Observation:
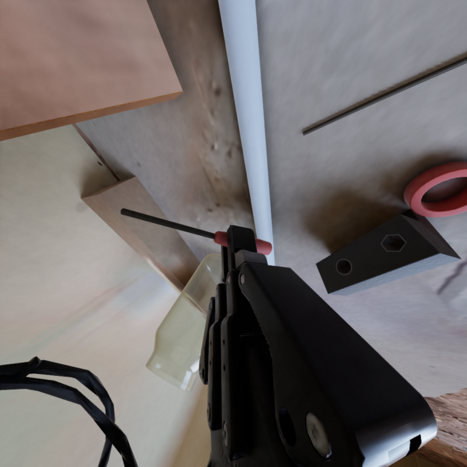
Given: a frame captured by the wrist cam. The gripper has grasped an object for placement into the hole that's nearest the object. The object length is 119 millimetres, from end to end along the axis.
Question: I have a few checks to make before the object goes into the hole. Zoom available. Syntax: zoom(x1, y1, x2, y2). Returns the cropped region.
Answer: zoom(250, 150, 430, 330)
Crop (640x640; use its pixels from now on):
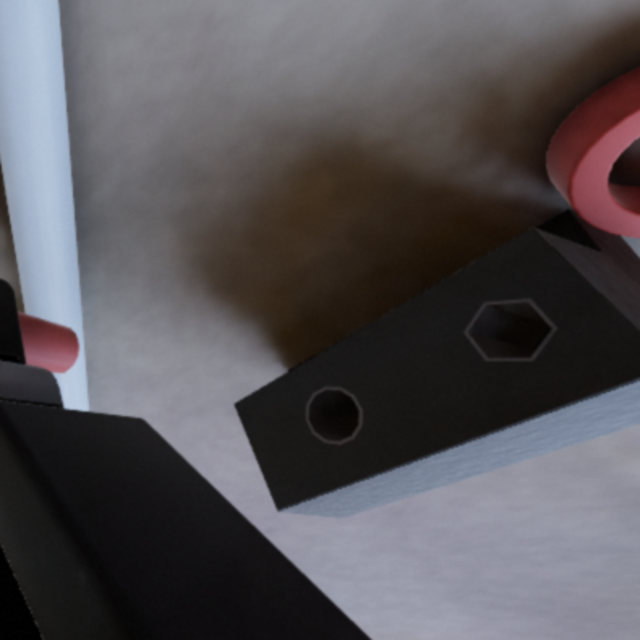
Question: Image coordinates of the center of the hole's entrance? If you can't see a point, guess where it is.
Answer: (332, 414)
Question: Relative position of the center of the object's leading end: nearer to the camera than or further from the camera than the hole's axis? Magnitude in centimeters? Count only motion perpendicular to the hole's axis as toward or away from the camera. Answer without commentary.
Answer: 1.7 cm nearer
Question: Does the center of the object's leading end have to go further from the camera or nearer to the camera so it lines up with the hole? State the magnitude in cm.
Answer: 1.7 cm further
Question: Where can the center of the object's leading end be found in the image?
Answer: (70, 352)
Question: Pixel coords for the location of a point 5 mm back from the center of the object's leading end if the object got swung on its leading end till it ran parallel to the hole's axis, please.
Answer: (53, 349)
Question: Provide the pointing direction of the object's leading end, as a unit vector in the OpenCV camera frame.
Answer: [0.93, 0.25, 0.26]
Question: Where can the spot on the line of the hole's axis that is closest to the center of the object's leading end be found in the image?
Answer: (37, 363)
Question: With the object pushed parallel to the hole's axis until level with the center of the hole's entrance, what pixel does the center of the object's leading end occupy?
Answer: (387, 411)
